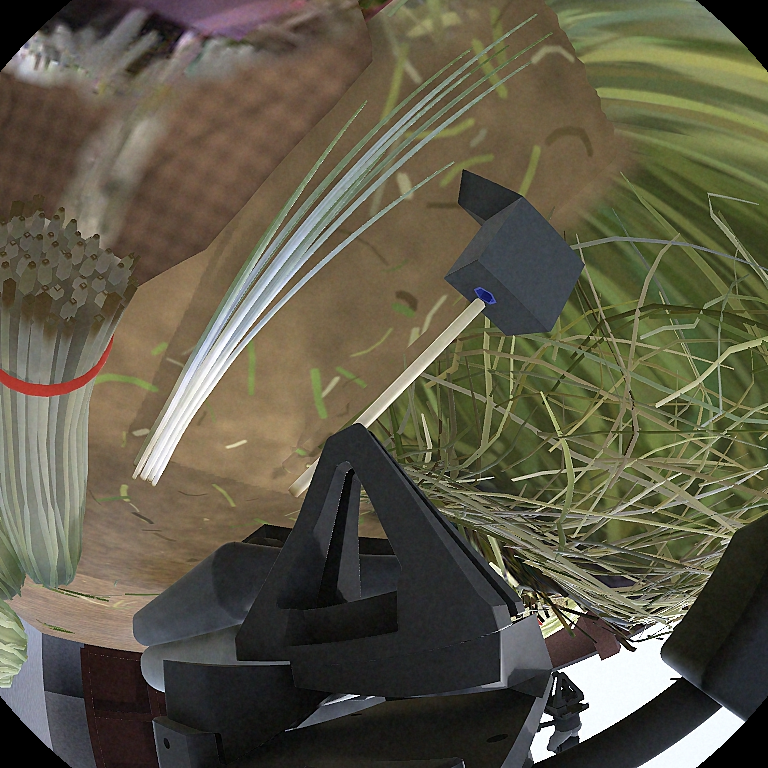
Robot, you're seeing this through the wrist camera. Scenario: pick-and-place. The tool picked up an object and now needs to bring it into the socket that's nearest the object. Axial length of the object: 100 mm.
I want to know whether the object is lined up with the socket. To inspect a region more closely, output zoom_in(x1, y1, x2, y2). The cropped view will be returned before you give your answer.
zoom_in(420, 260, 520, 360)
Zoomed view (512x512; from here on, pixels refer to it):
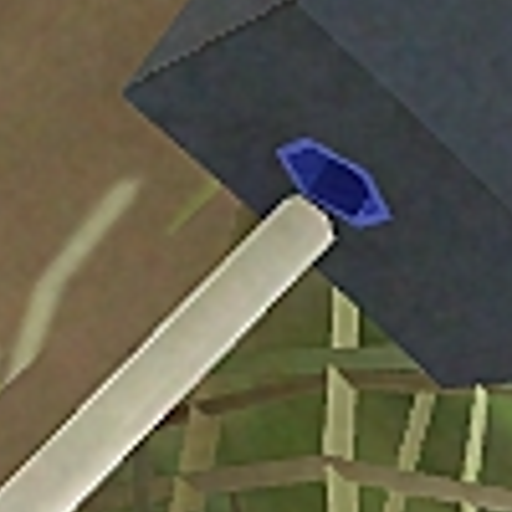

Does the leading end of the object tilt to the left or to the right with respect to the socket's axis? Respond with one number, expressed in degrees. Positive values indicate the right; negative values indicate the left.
9

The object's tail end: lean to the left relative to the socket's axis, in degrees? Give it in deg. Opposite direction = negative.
9

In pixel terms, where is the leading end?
(310, 218)

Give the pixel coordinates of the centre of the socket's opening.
(333, 183)

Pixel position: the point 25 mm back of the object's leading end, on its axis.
(87, 448)

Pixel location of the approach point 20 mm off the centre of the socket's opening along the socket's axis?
(195, 388)

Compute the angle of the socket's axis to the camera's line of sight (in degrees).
63°

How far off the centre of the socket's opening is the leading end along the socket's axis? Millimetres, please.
3.5 mm

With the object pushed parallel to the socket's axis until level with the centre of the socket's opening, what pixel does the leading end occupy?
(333, 184)
